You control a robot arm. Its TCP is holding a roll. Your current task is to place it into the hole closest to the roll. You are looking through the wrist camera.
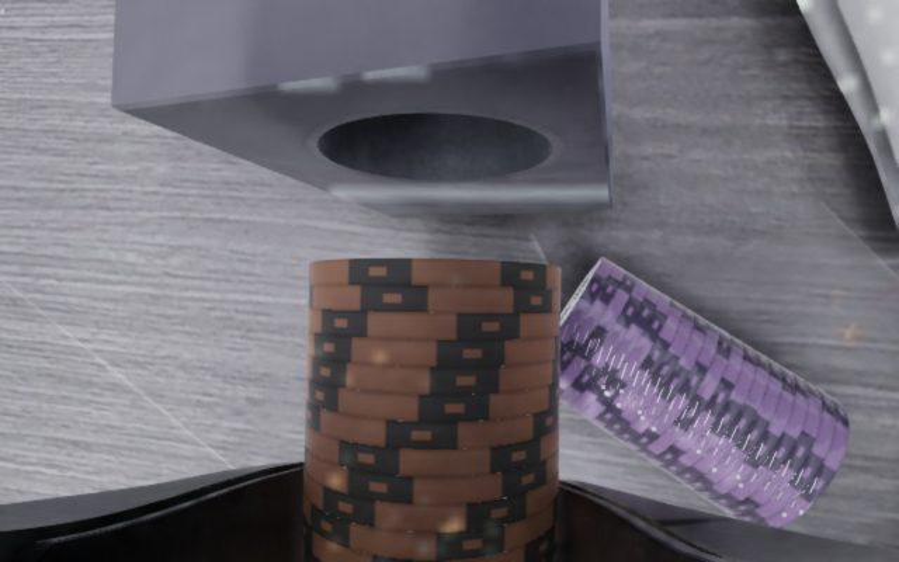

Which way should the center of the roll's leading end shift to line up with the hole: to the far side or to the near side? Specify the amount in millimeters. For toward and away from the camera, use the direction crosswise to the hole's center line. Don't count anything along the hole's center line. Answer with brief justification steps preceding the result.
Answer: Leading end at (435,266), hole at (435,153)
Gap along the axis ≈ 22.0 mm
Pushed straight in, it lands at (437,130)
Its miss has a component of 23.4 px to the near side
Scale that way ≈ 1.73 px/mm
Offset = 23.4 / 1.73 = 13.5 mm
Final answer: far side, 13.5 mm
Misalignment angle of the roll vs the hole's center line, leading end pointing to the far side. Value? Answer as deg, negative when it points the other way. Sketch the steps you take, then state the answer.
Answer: Leading end at (435,266)
30 mm back along its center line: (431,456)
If it were straight, that would be at (433,457)
The difference has a component of 0.8 px to the far side
At about 1.81 px/mm, that's 0.8 / 1.81 = 0.4 mm
Its back end leans asin(0.4 / 30) = 1° that way, so its leading end points to the near side
Final answer: -1
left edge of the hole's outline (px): (319,151)
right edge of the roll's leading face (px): (557,269)
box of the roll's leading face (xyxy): [309, 257, 560, 272]
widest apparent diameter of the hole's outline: 235 px
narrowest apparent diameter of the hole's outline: 67 px
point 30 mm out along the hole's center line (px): (433,315)
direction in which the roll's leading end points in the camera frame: [0.02, -1.00, 0.03]
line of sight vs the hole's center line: 74 deg
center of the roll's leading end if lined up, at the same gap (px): (433,271)
